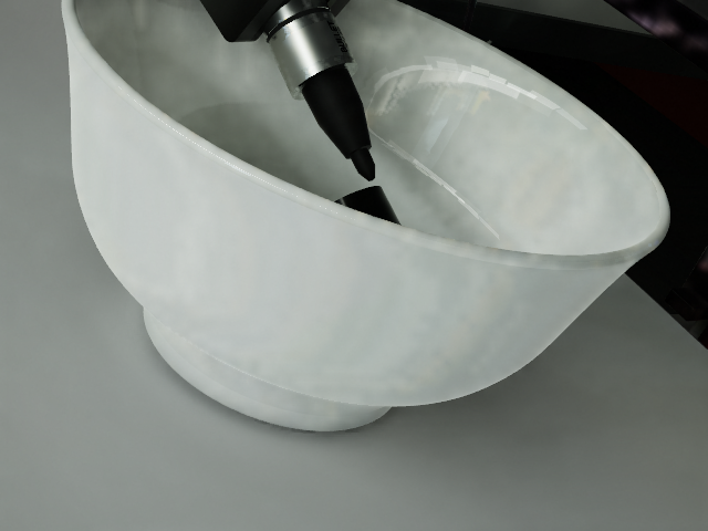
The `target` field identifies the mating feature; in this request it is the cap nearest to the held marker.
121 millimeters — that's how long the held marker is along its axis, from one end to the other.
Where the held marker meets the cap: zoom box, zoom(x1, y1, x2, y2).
zoom(260, 70, 470, 280)
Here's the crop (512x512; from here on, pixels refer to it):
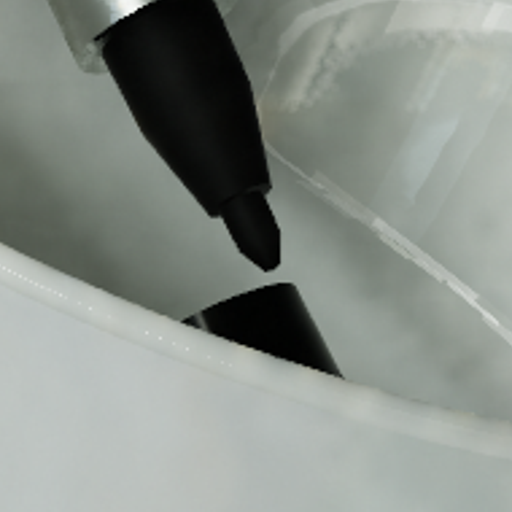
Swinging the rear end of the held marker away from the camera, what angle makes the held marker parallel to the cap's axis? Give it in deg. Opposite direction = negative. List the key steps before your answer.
Leading end at [273, 270]
20 mm back along its center line: [176, 67]
If it were straight, that would be at [177, 66]
The difference has a component of 0.3 px away from the camera
At about 3.27 px/mm, that's 0.3 / 3.27 = 0.1 mm
Its rear end leans asin(0.1 / 20) = 0° that way
Answer: 0
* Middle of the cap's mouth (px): [215, 324]
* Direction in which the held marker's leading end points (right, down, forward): [0.42, 0.89, -0.16]
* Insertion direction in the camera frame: [0.42, 0.90, -0.15]
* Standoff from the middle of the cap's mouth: 1.7 mm
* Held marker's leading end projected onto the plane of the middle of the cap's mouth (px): [282, 287]
